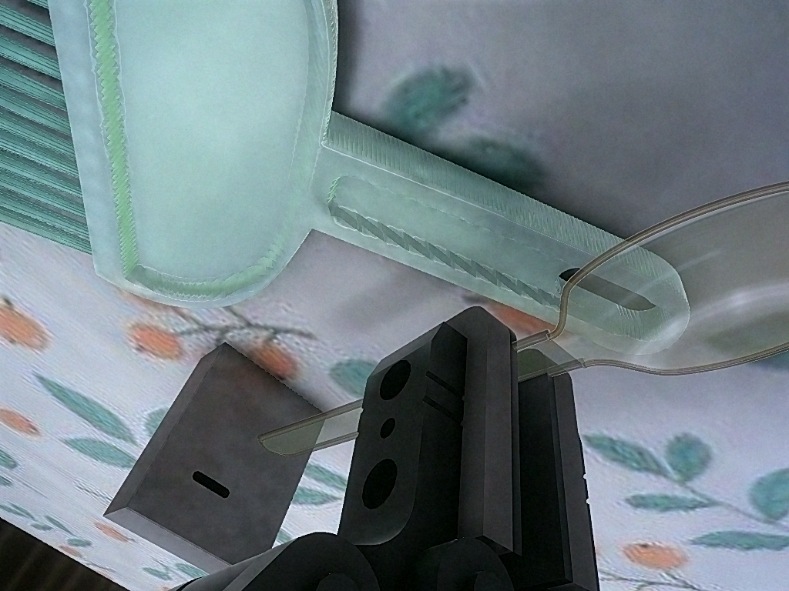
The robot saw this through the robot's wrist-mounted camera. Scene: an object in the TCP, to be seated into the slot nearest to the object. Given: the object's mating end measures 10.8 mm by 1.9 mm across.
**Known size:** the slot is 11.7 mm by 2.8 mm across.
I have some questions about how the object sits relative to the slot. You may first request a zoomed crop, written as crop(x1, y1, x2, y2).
crop(110, 340, 340, 570)
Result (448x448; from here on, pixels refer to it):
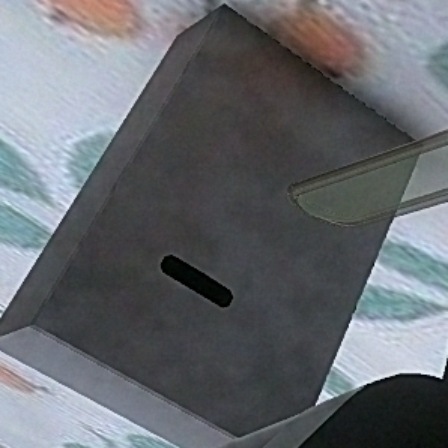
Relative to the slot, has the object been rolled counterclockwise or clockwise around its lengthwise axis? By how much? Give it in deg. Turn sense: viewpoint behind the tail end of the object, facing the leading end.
6° counterclockwise
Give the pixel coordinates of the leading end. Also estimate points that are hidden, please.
(309, 211)
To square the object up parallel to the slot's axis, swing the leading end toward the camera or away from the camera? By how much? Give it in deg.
0°
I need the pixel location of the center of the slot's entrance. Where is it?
(197, 281)
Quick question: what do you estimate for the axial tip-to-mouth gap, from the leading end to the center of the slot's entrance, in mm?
30
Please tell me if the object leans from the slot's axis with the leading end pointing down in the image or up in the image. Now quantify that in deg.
1° up
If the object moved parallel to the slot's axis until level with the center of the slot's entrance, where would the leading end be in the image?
(200, 254)
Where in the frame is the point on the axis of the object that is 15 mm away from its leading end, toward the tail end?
(374, 188)
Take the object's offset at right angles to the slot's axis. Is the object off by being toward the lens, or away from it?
Away from the lens, 2 mm.
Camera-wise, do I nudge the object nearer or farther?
nearer
